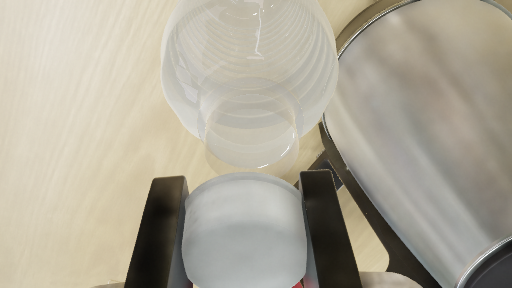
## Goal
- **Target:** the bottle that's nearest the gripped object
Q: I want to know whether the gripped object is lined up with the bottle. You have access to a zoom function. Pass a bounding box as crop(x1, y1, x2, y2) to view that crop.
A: crop(90, 18, 360, 288)
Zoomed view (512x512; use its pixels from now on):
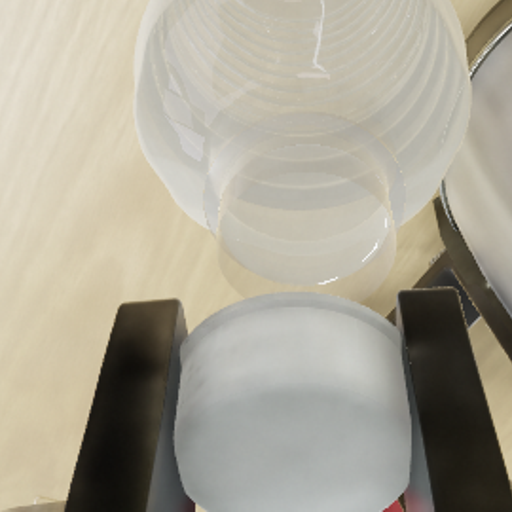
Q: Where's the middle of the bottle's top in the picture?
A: (304, 219)
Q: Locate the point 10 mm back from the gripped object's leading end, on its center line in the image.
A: (295, 451)
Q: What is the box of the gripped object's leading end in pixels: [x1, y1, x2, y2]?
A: [172, 290, 417, 458]
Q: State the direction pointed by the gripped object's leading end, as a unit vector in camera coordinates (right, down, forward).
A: [-0.03, -0.60, 0.80]
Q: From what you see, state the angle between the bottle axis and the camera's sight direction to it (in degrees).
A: 34.7
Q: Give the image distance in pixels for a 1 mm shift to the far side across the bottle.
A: 5.6
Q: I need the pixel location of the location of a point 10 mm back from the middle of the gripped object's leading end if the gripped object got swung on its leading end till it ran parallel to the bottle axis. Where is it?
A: (295, 450)
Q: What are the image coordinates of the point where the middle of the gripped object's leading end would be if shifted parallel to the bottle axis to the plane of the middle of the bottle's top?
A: (294, 243)
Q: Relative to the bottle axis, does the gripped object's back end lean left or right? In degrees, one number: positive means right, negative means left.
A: 0.0
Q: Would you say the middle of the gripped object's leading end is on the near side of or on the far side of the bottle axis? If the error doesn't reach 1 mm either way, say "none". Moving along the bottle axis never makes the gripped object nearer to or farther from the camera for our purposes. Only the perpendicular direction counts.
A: far side
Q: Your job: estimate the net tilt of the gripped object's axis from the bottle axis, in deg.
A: 0.6
